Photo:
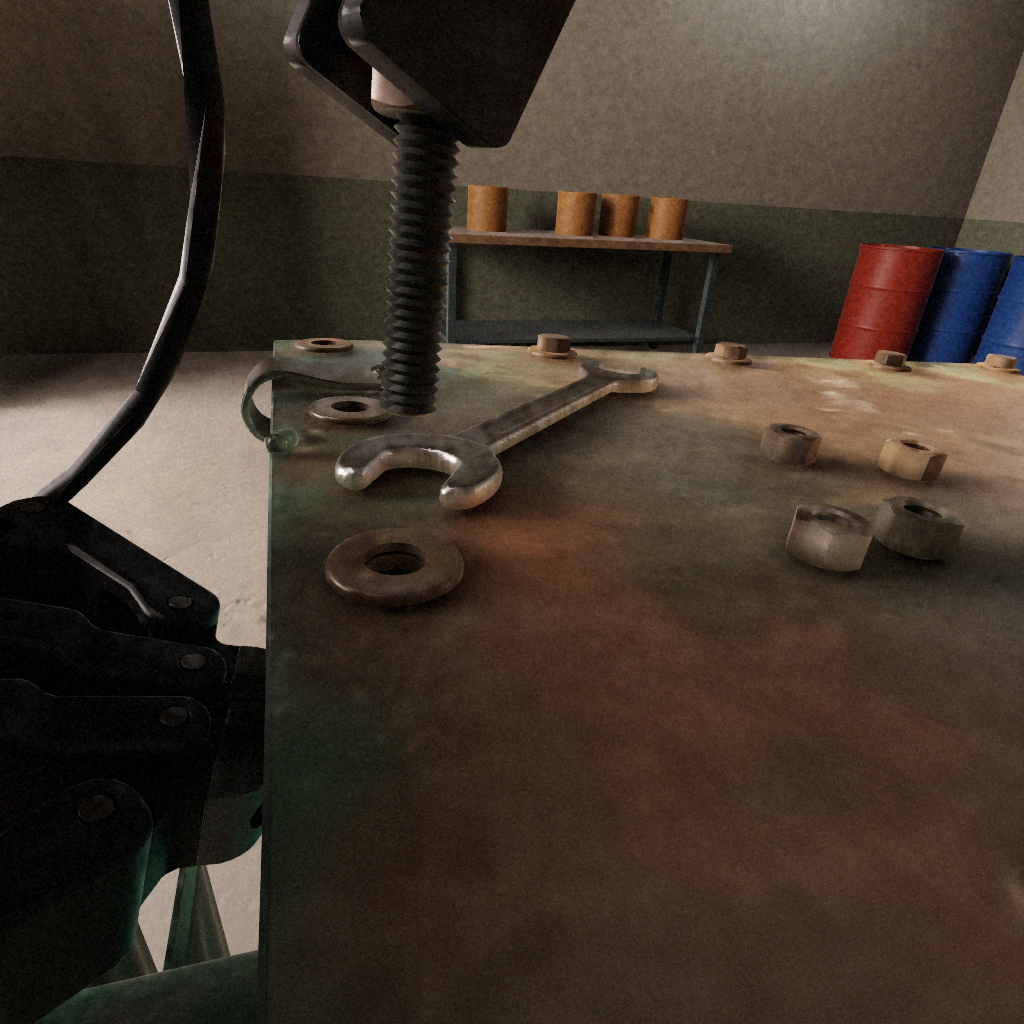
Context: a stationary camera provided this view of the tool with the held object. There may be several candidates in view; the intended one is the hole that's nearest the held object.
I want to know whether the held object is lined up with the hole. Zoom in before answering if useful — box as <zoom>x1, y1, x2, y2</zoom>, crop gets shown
<zoom>130, 150, 720, 740</zoom>
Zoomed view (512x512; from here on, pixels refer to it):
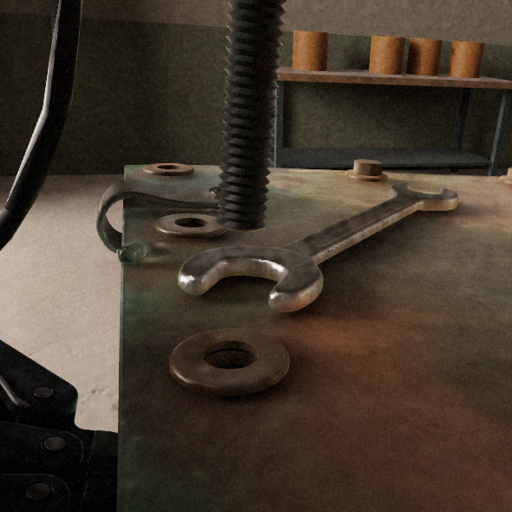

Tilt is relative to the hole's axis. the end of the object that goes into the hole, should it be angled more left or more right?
right

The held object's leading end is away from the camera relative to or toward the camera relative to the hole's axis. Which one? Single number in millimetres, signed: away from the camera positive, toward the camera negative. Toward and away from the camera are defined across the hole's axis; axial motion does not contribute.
1.0

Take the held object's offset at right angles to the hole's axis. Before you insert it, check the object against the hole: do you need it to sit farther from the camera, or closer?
Closer
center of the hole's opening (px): (230, 355)
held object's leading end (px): (241, 226)
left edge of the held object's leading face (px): (215, 223)
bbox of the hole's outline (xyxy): [202, 341, 258, 369]
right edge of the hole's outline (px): (258, 355)
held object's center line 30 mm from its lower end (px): (254, 46)
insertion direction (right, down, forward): [-0.10, 0.90, 0.43]
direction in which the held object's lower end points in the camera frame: [-0.14, 0.90, 0.40]
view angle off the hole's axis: 60°
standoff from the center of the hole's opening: 26.8 mm
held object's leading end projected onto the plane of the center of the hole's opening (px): (237, 352)
